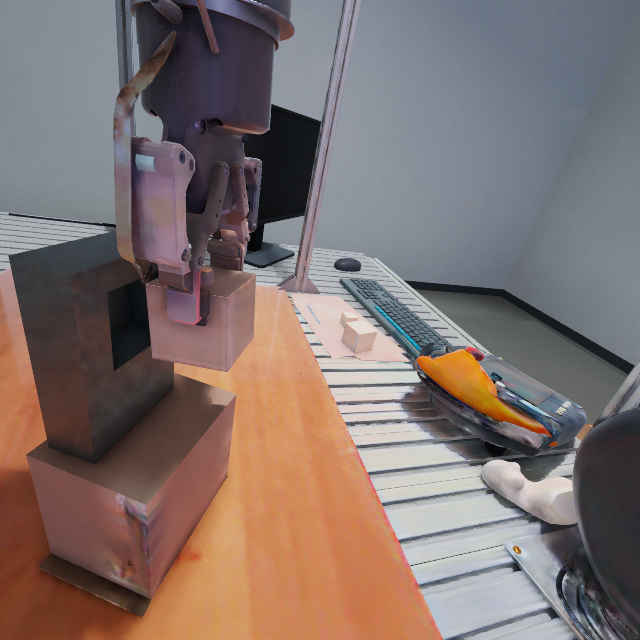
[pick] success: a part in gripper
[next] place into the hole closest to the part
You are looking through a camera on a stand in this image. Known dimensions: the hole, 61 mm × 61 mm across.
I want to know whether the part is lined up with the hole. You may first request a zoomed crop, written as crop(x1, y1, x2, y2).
crop(30, 230, 280, 480)
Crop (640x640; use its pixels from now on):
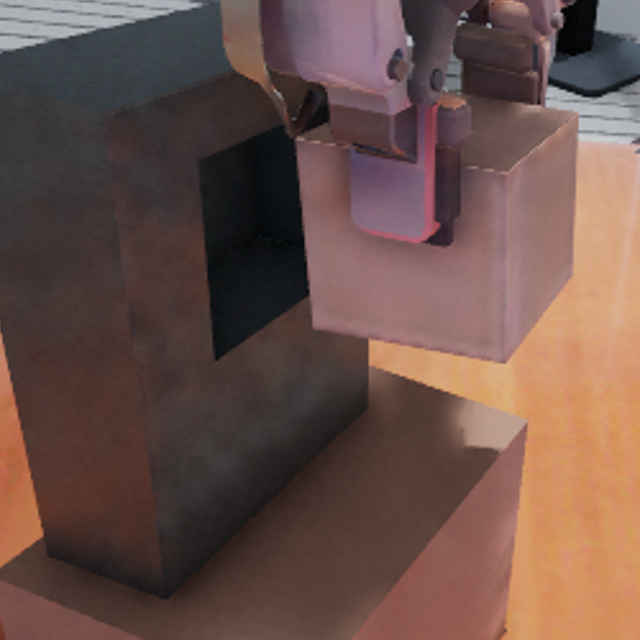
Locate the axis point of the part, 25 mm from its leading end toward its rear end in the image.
(438, 213)
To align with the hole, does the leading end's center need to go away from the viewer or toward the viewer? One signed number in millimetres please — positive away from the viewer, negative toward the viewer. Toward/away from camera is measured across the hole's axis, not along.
-15.1
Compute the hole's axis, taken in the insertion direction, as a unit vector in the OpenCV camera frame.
[-0.95, -0.27, 0.12]
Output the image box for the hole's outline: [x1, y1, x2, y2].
[197, 94, 351, 362]
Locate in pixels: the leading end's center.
(361, 200)
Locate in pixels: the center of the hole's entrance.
(286, 221)
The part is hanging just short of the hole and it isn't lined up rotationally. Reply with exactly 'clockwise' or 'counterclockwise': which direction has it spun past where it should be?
clockwise
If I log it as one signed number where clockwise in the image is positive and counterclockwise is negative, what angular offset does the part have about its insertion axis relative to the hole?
2°
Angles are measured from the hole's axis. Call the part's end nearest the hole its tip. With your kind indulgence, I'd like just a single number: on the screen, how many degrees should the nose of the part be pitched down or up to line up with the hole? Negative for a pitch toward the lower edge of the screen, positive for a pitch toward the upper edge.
+7°
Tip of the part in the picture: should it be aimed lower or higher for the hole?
higher
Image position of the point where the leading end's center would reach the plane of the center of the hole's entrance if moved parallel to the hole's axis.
(329, 190)
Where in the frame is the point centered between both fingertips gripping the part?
(456, 202)
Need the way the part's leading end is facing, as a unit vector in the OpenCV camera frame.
[-0.98, -0.16, 0.10]
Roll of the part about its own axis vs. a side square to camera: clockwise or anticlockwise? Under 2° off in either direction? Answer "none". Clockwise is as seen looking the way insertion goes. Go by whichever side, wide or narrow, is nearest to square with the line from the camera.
Anticlockwise
